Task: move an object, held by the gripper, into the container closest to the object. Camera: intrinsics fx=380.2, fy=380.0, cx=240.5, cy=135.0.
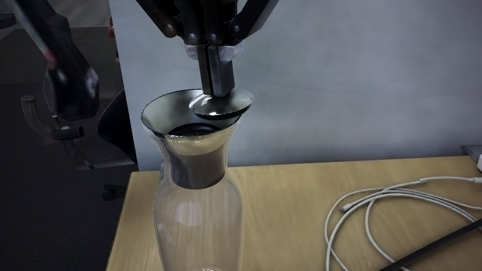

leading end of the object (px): (222, 109)
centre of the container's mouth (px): (191, 110)
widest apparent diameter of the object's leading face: 56 px
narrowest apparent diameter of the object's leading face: 22 px
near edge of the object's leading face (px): (224, 121)
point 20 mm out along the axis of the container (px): (190, 88)
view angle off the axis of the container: 62°
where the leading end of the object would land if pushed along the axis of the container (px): (222, 115)

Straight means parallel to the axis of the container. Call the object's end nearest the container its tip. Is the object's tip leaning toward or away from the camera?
It's leaning toward the camera.

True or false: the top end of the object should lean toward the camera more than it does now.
True

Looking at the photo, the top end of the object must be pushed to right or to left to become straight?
right

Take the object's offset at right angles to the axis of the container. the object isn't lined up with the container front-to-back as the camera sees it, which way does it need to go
back, away from the camera
